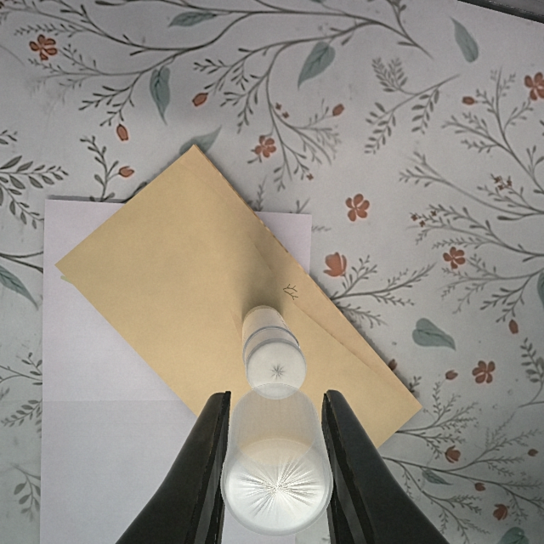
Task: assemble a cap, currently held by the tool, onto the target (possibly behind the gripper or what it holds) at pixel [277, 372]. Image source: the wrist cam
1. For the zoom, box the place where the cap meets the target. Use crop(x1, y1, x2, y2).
crop(160, 300, 380, 520)
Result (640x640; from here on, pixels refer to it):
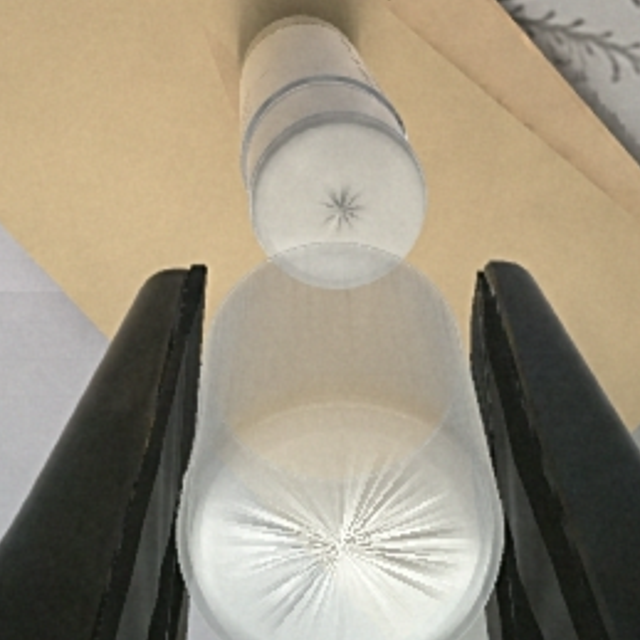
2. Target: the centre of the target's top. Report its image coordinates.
(341,209)
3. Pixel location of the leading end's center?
(334,364)
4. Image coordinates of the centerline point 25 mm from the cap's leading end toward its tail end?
(340,545)
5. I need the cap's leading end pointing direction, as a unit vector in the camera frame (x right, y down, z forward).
[-0.01, -0.14, 0.99]
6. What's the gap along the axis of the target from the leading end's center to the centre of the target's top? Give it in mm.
29.8 mm
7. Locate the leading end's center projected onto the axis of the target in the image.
(370,303)
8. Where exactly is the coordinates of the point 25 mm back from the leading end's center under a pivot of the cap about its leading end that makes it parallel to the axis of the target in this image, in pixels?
(363,515)
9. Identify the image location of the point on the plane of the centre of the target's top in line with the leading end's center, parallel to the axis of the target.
(313,257)
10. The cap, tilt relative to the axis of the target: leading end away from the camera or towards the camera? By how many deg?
Towards, 4°
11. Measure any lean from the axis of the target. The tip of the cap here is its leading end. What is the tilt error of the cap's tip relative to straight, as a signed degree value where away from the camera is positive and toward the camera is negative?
-4°
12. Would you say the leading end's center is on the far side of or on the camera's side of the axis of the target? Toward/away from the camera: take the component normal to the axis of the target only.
Far side
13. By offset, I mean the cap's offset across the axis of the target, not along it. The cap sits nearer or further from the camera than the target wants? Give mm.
Further, 5.0 mm.
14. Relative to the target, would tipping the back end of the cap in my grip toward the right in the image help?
Yes
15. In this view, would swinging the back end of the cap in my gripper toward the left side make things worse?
Yes
